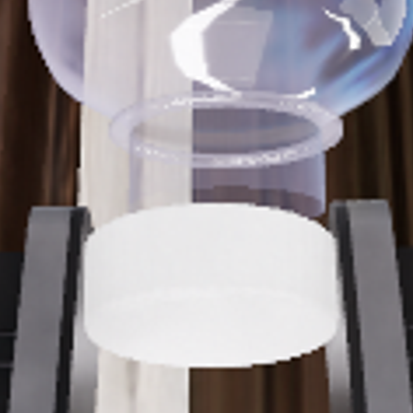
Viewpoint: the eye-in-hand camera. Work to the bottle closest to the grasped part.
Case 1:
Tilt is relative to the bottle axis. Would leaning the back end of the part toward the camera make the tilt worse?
Yes
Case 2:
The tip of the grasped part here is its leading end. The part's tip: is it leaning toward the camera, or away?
away
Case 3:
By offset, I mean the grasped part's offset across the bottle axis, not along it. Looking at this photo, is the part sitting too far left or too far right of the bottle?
It's sitting too far left.
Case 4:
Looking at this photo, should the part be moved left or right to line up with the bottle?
It should be moved right.
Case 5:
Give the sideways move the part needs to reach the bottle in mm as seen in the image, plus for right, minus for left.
+2.1 mm
